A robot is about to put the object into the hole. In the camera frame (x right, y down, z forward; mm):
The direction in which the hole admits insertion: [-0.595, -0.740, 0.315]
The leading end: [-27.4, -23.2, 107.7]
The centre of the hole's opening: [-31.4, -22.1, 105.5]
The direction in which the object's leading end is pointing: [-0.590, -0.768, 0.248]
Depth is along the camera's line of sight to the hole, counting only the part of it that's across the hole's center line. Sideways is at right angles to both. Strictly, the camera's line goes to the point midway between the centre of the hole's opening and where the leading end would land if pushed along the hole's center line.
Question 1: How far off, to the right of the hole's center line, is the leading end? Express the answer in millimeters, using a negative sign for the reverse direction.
4.0

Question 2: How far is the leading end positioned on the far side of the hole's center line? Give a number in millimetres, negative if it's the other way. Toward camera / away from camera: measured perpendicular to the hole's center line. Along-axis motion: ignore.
2.2

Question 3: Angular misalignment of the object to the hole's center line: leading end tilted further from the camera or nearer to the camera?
Nearer
